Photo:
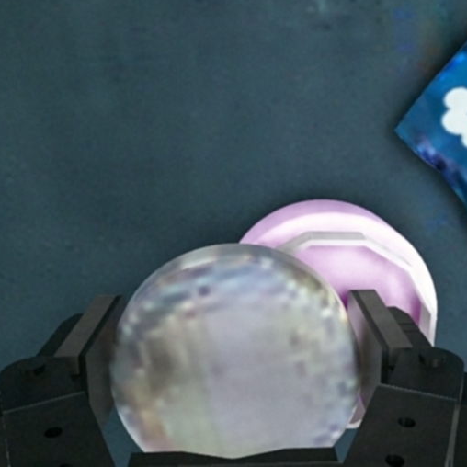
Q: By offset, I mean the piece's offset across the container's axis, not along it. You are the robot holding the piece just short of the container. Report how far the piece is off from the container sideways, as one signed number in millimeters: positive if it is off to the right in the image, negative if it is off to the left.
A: -25 mm

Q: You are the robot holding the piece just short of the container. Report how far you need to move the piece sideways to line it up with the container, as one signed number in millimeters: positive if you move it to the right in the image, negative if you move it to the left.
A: +25 mm

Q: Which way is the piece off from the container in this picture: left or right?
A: left
